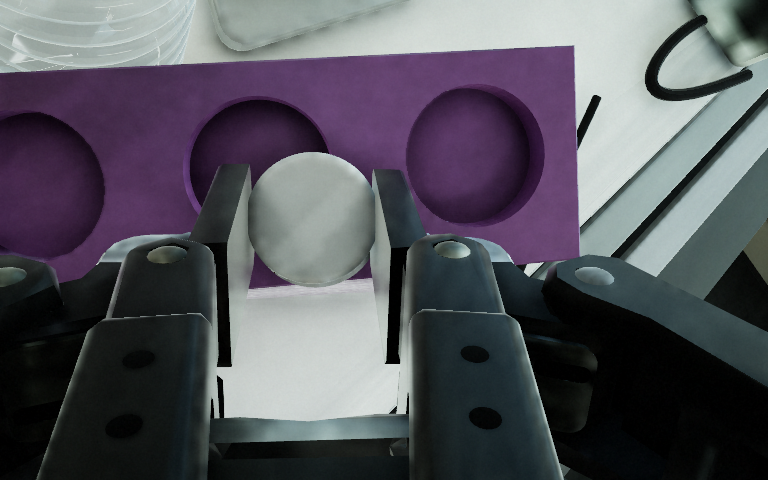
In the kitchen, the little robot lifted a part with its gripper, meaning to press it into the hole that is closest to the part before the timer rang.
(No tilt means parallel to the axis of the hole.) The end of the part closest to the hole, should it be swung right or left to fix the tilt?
It should be swung left.
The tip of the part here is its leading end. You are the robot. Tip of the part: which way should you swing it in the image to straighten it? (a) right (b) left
b
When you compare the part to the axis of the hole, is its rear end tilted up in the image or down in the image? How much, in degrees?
Up, 10.1°
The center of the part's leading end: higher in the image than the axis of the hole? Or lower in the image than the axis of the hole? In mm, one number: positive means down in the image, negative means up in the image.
10.9
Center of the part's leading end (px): [315, 223]
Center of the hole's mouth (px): [259, 171]
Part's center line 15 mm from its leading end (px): [312, 217]
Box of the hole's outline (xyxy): [182, 95, 334, 245]
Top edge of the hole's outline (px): [257, 95]
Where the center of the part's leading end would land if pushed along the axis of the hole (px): [314, 219]
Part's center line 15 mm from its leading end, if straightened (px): [318, 231]
